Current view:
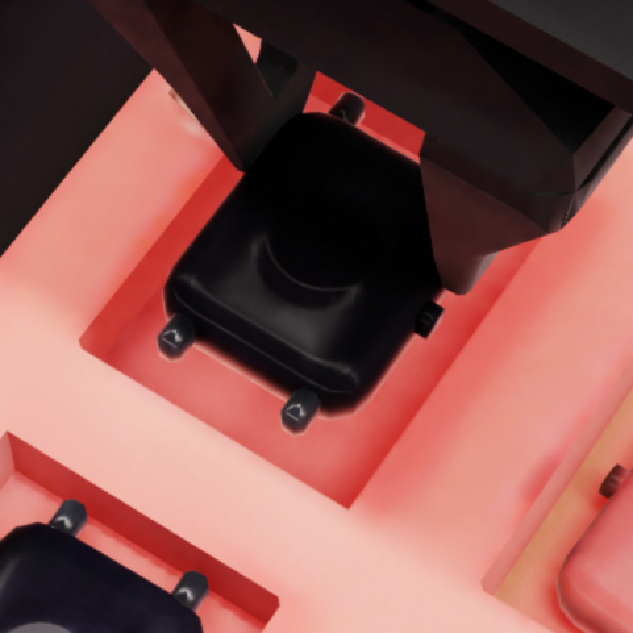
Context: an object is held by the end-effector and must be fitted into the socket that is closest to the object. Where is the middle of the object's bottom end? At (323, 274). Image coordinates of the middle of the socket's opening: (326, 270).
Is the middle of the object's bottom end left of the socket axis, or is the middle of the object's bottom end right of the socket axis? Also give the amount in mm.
left, 0.6 mm
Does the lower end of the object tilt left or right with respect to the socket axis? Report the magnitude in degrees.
left, 1 deg
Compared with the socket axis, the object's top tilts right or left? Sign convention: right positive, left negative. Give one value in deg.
1
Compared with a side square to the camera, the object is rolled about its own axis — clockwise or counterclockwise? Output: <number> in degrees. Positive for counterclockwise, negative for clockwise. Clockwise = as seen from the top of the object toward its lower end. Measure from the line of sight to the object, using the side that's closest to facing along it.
-31
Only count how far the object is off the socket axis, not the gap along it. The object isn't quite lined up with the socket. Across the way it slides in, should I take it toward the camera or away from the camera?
away
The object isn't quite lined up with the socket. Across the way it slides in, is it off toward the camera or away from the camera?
toward
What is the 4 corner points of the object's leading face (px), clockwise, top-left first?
(302, 116), (496, 228), (344, 441), (145, 321)
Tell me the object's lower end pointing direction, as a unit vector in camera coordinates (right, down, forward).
[-0.09, 0.48, 0.88]
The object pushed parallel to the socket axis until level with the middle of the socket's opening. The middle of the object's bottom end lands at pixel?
(322, 302)
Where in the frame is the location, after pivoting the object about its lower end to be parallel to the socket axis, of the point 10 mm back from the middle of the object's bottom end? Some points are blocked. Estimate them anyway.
(323, 243)
